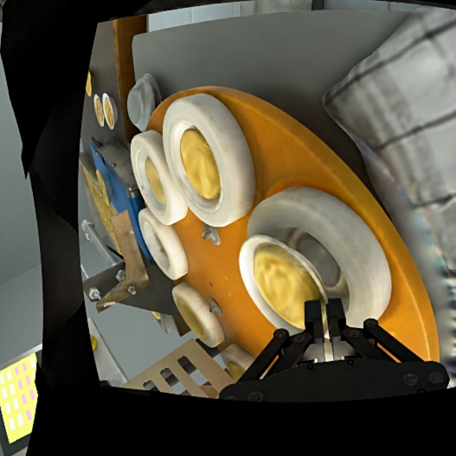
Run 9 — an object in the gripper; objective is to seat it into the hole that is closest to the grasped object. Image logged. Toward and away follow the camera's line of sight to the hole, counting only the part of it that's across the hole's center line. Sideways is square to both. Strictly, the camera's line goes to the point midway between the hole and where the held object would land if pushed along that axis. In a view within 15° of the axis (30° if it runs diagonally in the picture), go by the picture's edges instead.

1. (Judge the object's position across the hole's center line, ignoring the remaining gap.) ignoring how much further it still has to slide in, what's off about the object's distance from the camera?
it's too far
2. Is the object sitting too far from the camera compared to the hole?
Yes
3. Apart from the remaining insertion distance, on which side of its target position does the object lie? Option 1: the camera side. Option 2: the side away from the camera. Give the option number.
2
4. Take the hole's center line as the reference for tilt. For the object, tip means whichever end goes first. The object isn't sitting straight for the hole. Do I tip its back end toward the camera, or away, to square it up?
Away
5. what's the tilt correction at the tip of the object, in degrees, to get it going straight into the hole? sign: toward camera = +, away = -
+1.9°
